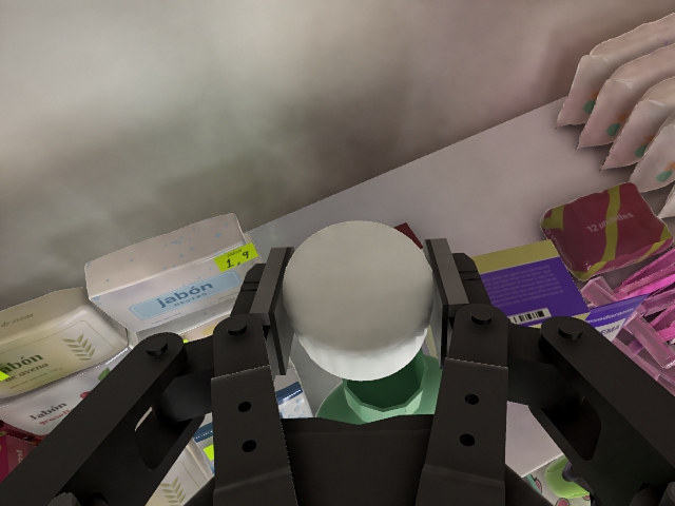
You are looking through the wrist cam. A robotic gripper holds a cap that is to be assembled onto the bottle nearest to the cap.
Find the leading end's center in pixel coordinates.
[361, 318]

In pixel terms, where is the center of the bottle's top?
[383, 367]

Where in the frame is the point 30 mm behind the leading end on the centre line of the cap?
[358, 287]

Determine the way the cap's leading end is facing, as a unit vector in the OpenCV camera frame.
[0.08, 0.41, 0.91]

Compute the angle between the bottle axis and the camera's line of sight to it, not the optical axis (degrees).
17.9°

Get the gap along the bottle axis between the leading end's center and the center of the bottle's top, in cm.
5.25 cm

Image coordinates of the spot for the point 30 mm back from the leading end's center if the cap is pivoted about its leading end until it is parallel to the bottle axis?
[357, 276]

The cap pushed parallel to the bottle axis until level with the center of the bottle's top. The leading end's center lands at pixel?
[366, 368]

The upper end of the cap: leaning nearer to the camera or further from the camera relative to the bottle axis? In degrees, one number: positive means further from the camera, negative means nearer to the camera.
-6.8

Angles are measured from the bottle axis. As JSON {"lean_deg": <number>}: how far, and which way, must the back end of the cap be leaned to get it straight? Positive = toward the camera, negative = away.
{"lean_deg": -6.8}

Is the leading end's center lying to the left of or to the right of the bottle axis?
Left

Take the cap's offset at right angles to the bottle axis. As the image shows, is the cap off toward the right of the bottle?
No
